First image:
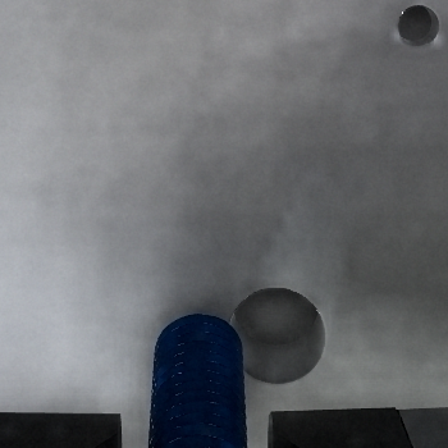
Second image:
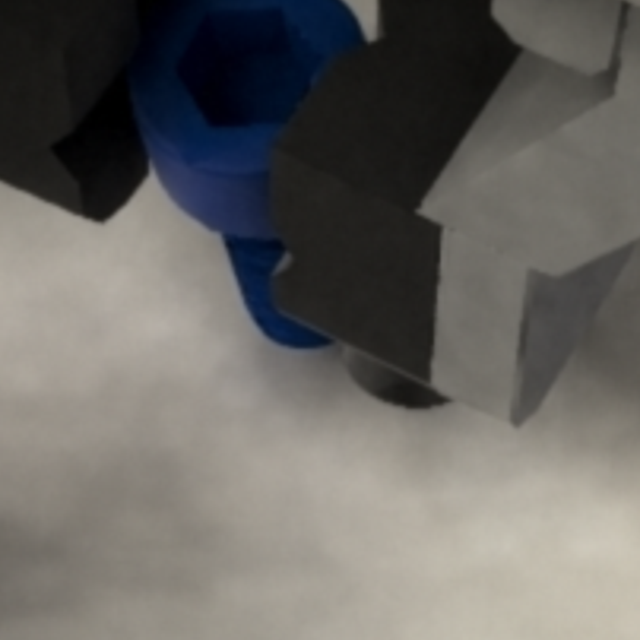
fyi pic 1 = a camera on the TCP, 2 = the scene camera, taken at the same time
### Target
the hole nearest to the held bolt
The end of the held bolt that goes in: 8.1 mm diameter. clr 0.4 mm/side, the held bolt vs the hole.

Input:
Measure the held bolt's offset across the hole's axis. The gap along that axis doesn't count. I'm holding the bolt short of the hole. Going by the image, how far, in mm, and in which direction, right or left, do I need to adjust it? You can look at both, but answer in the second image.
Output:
7 mm, right
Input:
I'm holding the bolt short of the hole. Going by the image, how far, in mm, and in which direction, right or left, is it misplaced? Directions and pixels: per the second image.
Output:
7 mm, left
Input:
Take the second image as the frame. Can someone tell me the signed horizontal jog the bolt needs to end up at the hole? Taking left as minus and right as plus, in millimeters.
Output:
+7 mm
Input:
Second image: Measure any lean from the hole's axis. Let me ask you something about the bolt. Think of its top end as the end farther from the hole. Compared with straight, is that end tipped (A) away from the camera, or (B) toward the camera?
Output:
B
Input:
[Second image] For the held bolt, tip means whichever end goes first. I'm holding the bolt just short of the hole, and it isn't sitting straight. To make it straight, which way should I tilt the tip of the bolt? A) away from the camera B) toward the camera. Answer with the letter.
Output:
B
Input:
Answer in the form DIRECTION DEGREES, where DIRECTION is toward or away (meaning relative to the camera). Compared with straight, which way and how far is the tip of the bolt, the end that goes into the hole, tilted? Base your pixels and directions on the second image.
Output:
away 14.7
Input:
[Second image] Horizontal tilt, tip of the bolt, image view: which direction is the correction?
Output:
Left
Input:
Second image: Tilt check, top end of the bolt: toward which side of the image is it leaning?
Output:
Left
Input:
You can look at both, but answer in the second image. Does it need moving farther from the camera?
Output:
No.
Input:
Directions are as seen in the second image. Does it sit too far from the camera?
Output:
Yes.
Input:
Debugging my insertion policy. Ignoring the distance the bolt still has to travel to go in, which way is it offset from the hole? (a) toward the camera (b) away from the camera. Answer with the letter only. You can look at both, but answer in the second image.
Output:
b
